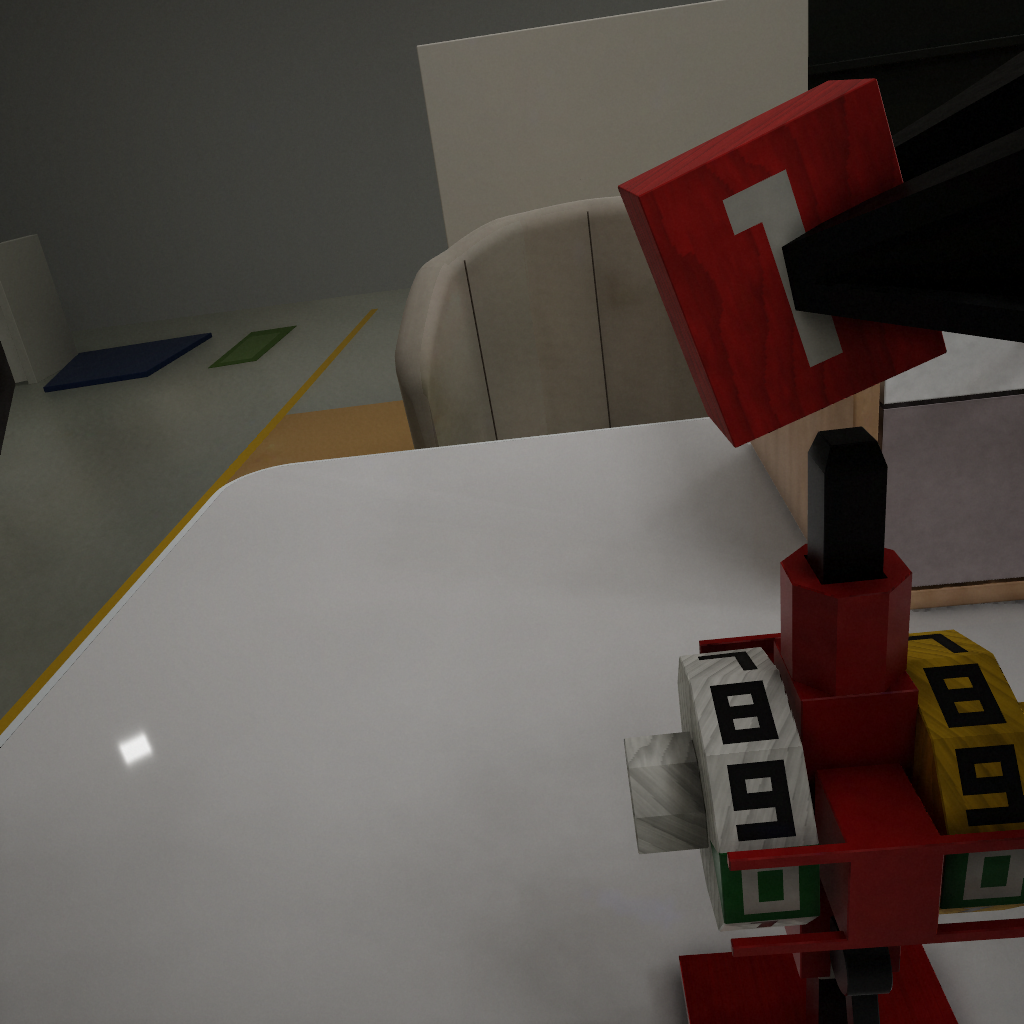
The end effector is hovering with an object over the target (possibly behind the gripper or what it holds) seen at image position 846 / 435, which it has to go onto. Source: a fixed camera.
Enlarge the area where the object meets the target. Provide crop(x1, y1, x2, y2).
crop(660, 180, 1010, 530)
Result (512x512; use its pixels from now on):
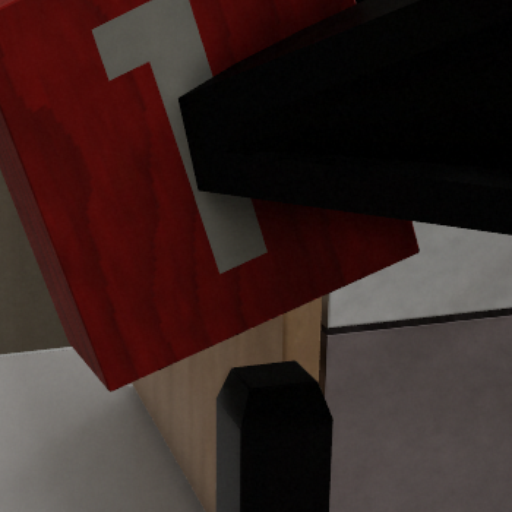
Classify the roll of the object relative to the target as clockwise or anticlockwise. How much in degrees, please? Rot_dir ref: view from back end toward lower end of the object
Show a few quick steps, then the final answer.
Across its lower end, its midline runs from (88, 367) to (383, 233)
Matched to the target, that would run from (83, 357) to (394, 241)
So it's rolled about 10° anticlockwise
So: 10 deg anticlockwise
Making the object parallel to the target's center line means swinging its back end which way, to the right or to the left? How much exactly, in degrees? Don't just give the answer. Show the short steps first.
Lower end at (233, 301)
30 mm back along its center line: (161, 83)
If it were straight, that would be at (235, 59)
The difference has a component of 72.9 px to the left
At about 8.84 px/mm, that's 72.9 / 8.84 = 8.2 mm
Its back end leans asin(8.2 / 30) = 16° that way, so its lower end points to the right
So: 16 deg right
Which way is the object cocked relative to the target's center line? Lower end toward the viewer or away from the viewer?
Away
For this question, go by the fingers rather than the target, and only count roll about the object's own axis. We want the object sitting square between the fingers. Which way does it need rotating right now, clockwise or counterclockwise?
It needs rotating clockwise, by 15°.
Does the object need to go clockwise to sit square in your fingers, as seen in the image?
Yes
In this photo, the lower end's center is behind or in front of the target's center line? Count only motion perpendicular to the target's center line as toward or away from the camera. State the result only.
In front
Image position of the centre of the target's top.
(272, 373)
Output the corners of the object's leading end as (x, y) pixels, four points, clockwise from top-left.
(69, 344), (348, 216), (421, 252), (110, 393)
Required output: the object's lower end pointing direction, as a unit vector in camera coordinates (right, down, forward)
[0.43, 0.81, 0.41]
